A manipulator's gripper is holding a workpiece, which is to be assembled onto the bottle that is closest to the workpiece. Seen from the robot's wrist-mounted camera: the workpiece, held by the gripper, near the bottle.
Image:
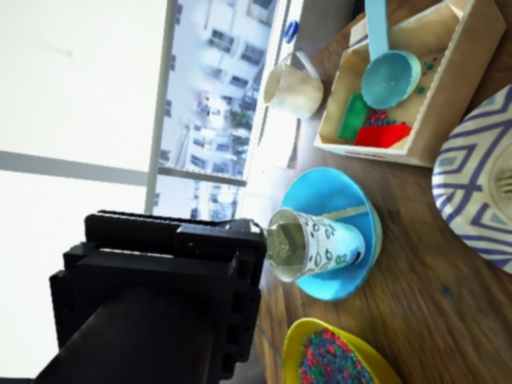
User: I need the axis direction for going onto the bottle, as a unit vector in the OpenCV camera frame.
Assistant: [0.90, 0.13, 0.42]
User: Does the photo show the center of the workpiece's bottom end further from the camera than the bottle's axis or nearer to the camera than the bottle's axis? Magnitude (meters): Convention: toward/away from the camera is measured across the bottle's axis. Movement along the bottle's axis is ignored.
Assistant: Hard to tell from this view: somewhere between 0.0240 m nearer and 0.0130 m nearer. A closer look or another angle would help.
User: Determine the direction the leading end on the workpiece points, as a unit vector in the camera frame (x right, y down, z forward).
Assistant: [0.83, 0.01, 0.56]
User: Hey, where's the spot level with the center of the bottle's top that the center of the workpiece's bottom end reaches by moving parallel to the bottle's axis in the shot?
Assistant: (267, 242)
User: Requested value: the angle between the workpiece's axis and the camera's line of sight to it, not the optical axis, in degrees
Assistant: 58
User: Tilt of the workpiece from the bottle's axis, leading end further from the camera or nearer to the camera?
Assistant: further
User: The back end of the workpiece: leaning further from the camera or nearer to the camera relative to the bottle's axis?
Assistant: nearer
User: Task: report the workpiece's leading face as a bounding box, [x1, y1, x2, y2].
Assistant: [243, 221, 267, 264]
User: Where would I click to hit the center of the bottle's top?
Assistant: (261, 243)
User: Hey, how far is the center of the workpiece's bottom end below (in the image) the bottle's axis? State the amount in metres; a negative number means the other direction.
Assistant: -0.0014
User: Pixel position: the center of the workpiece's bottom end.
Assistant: (254, 242)
